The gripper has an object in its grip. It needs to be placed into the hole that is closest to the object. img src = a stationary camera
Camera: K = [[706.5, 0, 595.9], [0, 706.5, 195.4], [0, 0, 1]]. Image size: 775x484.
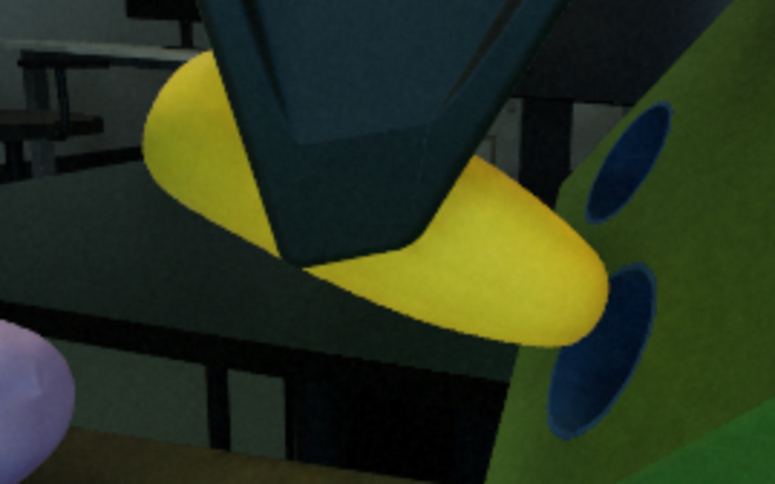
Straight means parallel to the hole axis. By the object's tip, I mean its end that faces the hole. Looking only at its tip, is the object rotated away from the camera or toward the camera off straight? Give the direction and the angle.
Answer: Toward the camera, 7°
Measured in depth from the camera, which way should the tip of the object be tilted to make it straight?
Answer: Away from the camera
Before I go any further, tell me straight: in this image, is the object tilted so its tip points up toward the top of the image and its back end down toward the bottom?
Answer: Yes
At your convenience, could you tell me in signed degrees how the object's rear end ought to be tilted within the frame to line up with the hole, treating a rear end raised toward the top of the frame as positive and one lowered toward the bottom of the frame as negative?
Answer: +2°
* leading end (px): [599, 312]
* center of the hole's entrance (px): [598, 346]
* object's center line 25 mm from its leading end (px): [398, 213]
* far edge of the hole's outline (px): [571, 330]
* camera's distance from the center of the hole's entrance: 8.2 cm
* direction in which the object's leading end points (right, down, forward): [0.87, 0.46, 0.20]
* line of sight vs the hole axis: 66°
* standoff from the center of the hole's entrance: 1.5 mm
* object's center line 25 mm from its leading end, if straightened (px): [404, 204]
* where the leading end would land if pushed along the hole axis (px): [610, 318]
